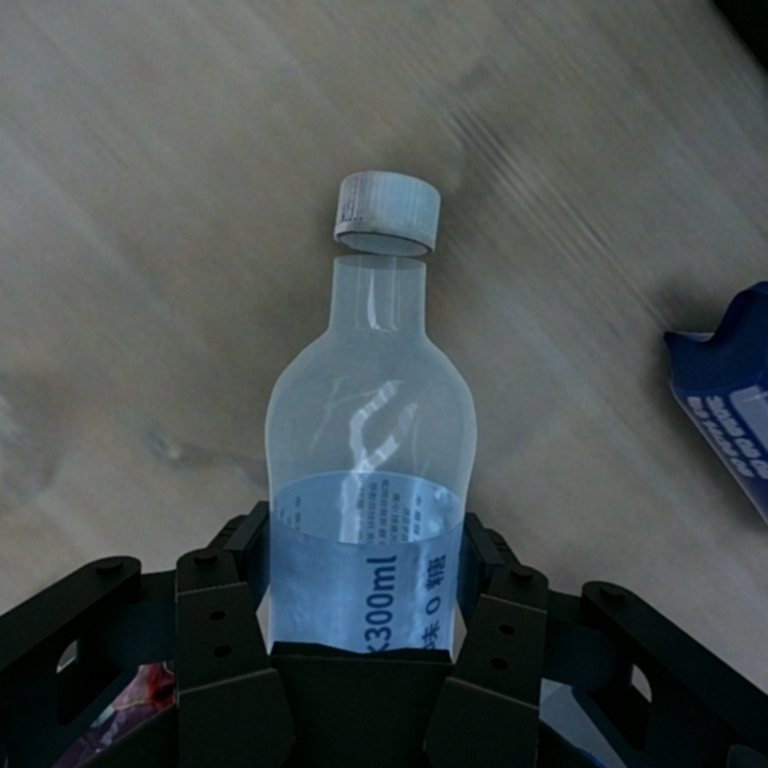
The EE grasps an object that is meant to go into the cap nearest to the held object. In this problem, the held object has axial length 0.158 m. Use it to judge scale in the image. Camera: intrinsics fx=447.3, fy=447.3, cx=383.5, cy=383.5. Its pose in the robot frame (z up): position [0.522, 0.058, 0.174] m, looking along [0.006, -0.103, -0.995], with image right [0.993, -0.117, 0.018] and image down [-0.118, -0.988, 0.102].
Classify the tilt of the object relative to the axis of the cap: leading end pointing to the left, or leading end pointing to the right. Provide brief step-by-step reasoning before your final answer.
Leading end at (380, 262)
50 mm back along its center line: (371, 437)
If it were straight, that would be at (357, 437)
The difference has a component of 13.7 px to the right
At about 3.44 px/mm, that's 13.7 / 3.44 = 4.0 mm
Its tail end leans asin(4.0 / 50) = 5° that way, so its leading end points to the left
=> Left

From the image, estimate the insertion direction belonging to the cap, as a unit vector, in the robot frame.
[0.25, 0.97, 0.00]

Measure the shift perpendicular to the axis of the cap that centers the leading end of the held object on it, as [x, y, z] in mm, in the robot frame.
[0.3, -0.1, -15.5]

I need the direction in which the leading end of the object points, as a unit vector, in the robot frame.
[0.17, 0.99, 0.01]

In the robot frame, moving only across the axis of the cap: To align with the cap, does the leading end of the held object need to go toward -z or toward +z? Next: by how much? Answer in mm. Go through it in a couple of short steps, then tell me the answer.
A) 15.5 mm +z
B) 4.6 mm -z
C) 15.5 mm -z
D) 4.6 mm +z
Move to the right ≈ 0.4 mm, along [0.97, -0.25, -0.01]
Move away from the viewer ≈ 15.5 mm, along [-0.01, 0.00, -1.00]
z: 0.4 × -0.01 + 15.5 × -1.0 = -15.5 mm
=> C

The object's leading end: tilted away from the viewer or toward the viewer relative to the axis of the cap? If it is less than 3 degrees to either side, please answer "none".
none

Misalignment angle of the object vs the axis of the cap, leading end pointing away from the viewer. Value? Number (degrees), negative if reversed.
-1

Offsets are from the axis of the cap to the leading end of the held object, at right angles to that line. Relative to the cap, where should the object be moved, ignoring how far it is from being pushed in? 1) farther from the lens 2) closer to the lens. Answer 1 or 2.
1

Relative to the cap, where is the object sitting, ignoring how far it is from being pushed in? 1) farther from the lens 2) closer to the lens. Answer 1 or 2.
2
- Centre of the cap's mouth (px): (384, 245)
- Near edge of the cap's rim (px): (385, 235)
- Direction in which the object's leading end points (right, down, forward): [0.05, -0.99, -0.11]
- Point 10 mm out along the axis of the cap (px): (379, 277)
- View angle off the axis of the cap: 78 degrees
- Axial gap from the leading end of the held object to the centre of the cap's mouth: 8.0 mm
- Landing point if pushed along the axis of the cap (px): (384, 233)
